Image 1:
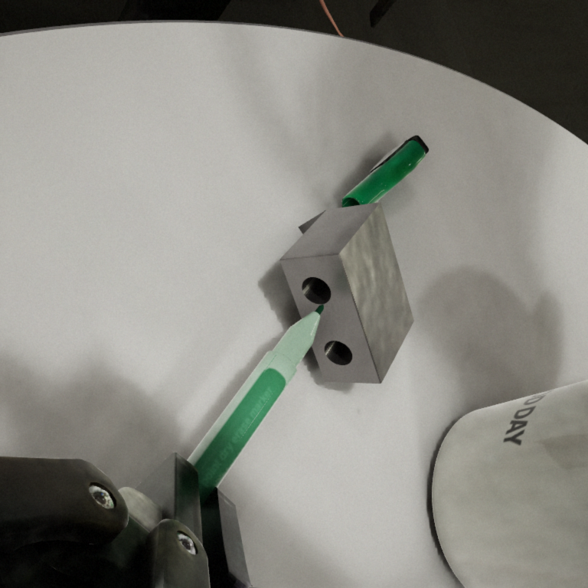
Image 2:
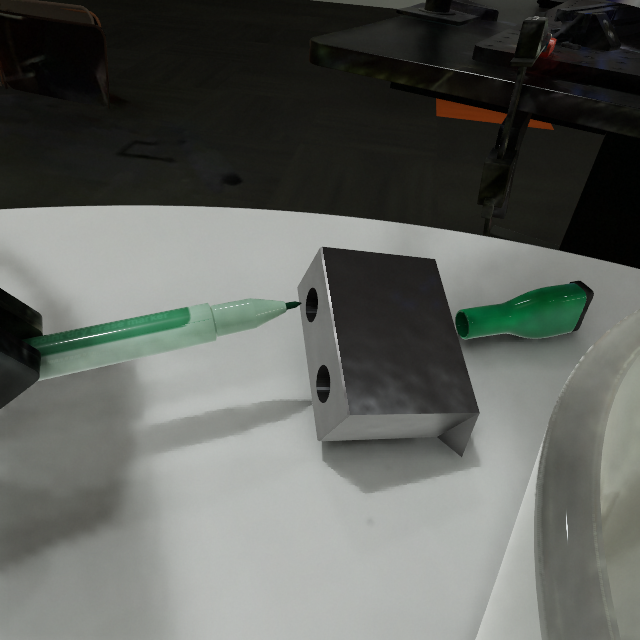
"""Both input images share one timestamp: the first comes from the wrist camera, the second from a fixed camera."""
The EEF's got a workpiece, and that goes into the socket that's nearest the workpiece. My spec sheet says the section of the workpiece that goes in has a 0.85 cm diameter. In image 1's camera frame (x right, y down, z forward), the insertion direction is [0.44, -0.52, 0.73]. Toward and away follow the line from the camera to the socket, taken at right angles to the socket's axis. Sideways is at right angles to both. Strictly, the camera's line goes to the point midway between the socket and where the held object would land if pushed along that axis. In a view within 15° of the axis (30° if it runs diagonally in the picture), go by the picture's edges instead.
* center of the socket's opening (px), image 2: (311, 304)
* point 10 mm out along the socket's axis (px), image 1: (302, 307)
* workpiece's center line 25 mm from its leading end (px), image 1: (281, 363)
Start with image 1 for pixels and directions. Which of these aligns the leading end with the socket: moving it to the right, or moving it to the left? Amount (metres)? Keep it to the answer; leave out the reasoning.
left, 0.004 m
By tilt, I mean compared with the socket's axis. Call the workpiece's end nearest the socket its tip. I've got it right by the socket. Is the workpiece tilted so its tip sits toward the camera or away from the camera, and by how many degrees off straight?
Tip toward the camera, 15°
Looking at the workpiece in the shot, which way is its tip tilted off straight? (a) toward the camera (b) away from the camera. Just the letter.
a
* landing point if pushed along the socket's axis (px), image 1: (329, 295)
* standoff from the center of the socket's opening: 0.004 m
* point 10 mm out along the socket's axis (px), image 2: (278, 302)
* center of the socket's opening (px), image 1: (316, 290)
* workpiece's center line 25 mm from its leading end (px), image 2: (211, 322)
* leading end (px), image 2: (302, 302)
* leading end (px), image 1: (324, 303)
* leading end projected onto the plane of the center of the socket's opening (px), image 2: (317, 303)
